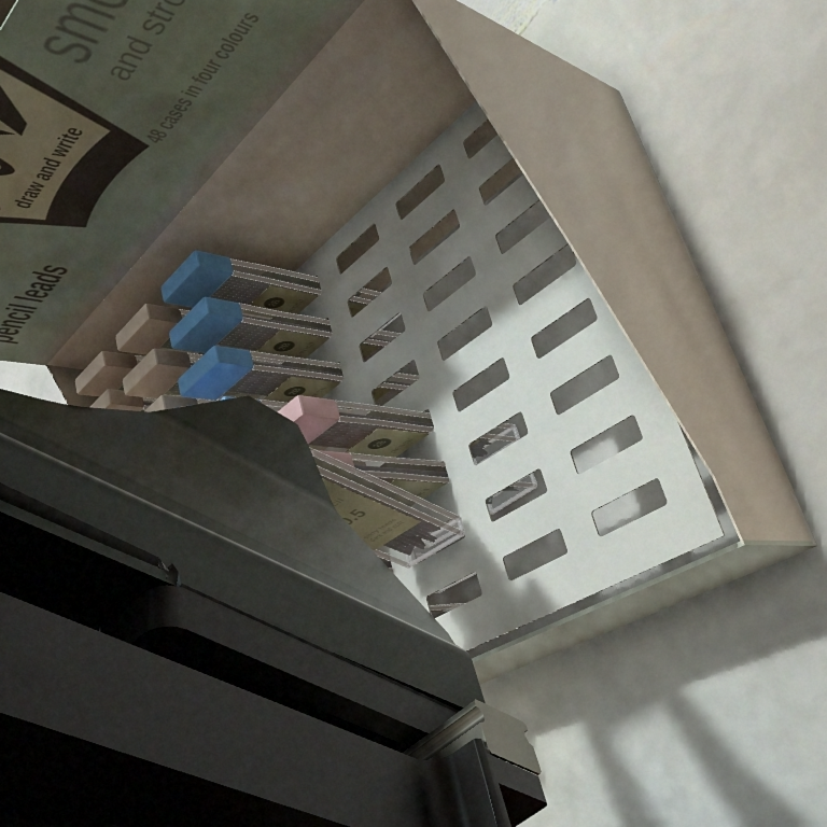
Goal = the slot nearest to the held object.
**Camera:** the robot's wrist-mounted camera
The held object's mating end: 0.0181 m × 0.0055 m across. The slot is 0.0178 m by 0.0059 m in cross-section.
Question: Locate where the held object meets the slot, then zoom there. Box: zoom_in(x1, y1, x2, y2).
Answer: zoom_in(260, 400, 510, 650)
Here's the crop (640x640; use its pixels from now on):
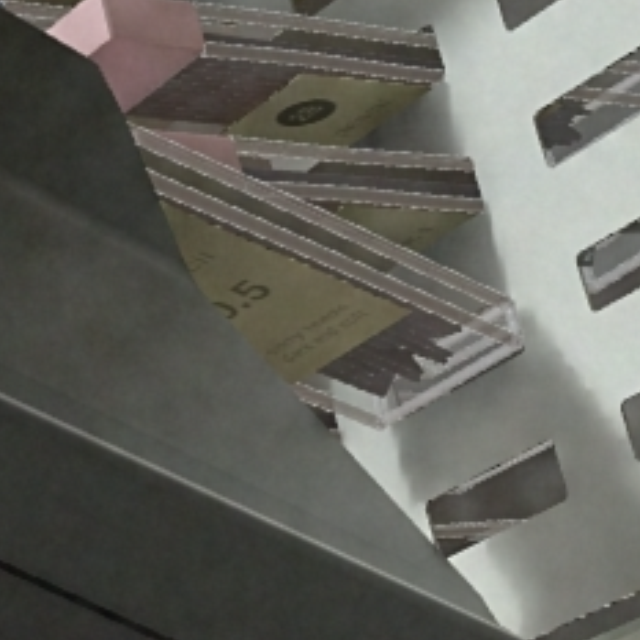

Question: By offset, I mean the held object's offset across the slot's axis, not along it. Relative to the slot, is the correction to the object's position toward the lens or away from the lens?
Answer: Away from the lens

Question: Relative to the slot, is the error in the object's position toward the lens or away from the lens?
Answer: Toward the lens

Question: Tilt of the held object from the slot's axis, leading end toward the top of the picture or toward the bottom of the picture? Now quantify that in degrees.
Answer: Down, 15 deg

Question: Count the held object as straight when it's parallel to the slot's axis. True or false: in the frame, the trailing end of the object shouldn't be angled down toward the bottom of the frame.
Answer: False

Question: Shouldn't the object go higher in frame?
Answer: Yes

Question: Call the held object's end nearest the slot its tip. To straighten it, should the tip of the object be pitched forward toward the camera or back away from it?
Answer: The tip should be pitched forward toward the camera.

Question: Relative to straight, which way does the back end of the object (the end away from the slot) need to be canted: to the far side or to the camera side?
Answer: Far side

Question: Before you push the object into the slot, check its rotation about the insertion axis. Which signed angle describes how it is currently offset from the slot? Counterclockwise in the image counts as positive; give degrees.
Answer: +6°

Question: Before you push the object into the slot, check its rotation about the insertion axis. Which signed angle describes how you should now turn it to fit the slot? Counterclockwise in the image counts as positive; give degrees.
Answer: -6°

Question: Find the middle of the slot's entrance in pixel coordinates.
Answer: (454, 357)

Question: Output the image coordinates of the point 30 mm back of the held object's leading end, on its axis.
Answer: (225, 272)

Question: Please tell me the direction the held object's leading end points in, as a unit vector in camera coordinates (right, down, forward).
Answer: [0.64, 0.35, 0.68]

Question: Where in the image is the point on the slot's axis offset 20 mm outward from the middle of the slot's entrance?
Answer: (295, 355)

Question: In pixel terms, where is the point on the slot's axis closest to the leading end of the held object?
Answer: (430, 356)

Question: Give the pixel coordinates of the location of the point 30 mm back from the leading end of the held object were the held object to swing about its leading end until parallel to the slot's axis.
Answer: (196, 363)

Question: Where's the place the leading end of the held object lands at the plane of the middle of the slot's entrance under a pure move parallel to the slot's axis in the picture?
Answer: (472, 366)

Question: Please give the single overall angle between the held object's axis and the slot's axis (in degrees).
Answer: 15 deg
